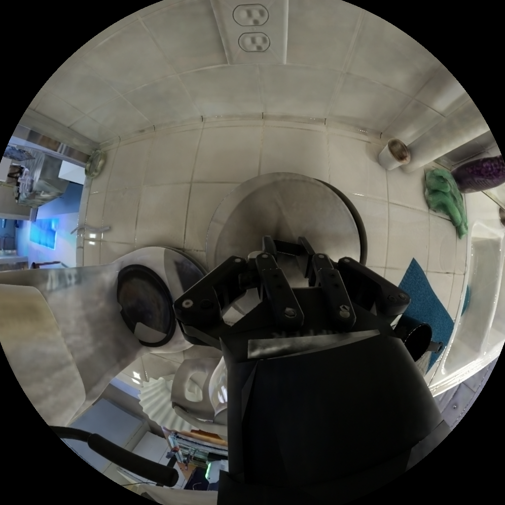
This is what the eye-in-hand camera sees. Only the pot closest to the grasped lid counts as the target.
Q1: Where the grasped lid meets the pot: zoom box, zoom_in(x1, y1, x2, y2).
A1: zoom_in(70, 110, 380, 420)
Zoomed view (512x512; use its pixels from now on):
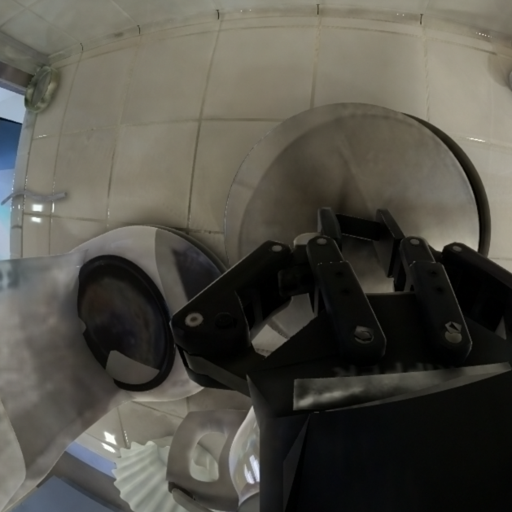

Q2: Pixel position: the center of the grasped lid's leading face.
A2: (353, 229)

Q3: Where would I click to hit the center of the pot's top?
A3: (383, 228)

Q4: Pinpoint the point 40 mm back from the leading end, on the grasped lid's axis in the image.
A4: (357, 227)

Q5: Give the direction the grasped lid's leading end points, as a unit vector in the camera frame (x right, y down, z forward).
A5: [0.12, 0.00, 0.99]

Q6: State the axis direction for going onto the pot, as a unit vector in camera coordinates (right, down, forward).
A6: [0.11, -0.03, 0.99]

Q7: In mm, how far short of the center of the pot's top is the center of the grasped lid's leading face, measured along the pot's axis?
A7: Unclear when looking along the axis: probably 0 to 22 mm. A look from the side would settle it.

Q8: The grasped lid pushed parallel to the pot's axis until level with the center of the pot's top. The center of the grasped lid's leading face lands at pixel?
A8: (352, 229)

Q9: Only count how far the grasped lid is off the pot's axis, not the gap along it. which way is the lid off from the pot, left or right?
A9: left

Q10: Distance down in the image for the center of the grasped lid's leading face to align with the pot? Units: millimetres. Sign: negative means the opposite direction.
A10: -0.7
